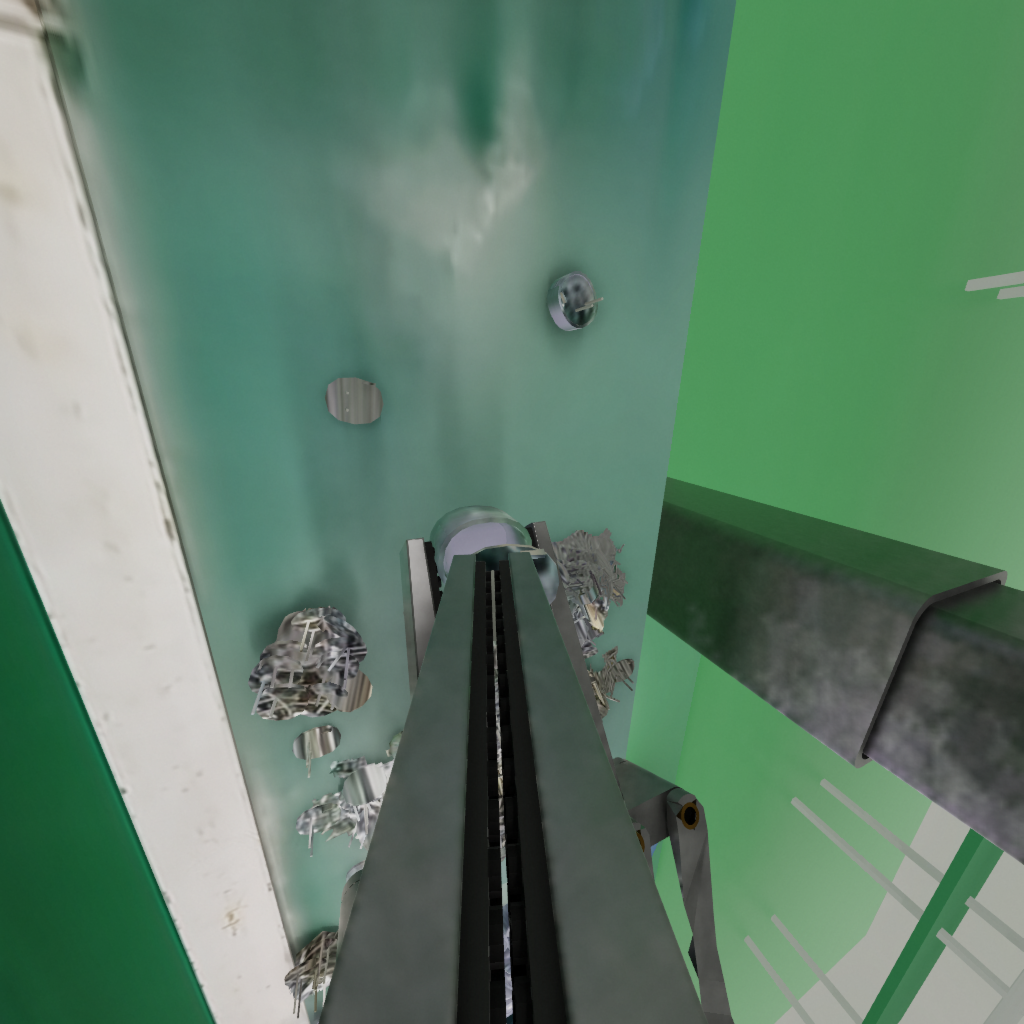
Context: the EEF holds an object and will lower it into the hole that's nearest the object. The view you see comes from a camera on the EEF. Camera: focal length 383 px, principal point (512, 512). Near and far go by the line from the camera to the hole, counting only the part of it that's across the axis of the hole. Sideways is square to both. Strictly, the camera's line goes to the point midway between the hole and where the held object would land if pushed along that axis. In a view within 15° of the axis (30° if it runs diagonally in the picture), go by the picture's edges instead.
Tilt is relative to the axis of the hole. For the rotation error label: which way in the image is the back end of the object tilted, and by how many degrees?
Left, 17.2°

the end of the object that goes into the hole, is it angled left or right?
right

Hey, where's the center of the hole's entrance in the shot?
(487, 558)

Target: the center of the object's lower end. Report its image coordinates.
(508, 581)

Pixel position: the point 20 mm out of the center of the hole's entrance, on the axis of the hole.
(517, 593)

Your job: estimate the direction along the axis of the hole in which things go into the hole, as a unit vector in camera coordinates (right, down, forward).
[-0.40, -0.29, 0.87]

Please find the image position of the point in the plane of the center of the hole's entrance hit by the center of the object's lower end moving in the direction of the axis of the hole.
(487, 557)
